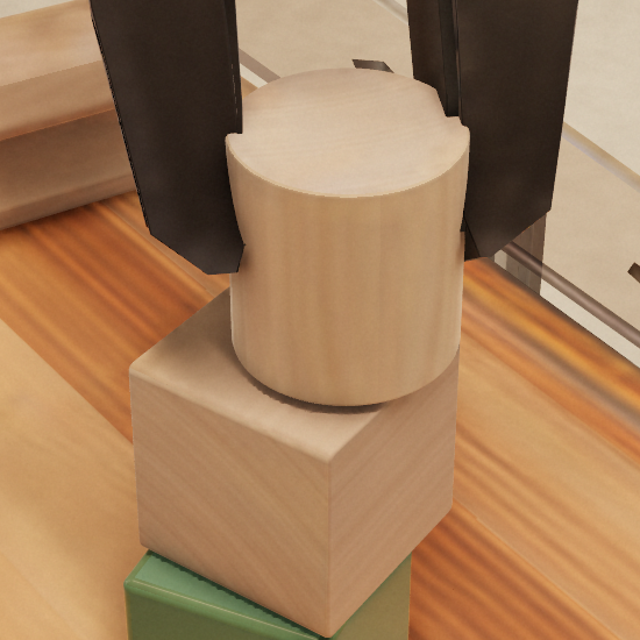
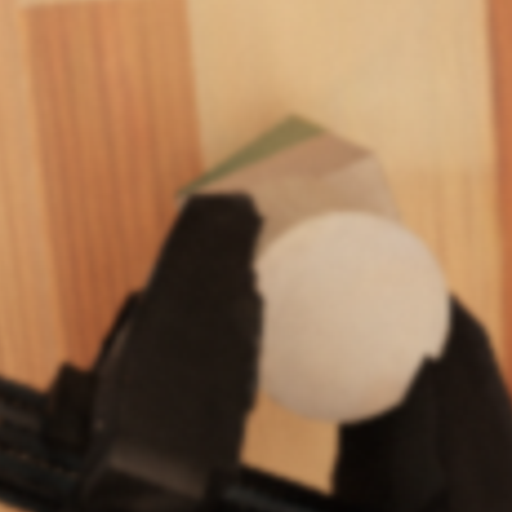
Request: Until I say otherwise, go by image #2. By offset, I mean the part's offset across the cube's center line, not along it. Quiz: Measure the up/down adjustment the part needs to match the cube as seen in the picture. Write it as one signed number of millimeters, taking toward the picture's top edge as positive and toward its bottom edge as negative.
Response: -2.3 mm

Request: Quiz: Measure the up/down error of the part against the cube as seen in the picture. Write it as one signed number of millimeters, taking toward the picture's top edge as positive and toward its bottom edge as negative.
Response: +2.3 mm

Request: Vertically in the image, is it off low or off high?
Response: High

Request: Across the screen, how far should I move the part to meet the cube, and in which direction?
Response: 5.6 mm to the right

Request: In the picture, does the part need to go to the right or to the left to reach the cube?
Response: It needs to go to the right.

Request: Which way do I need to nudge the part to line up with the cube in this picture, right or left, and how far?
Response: Right, 5.6 mm
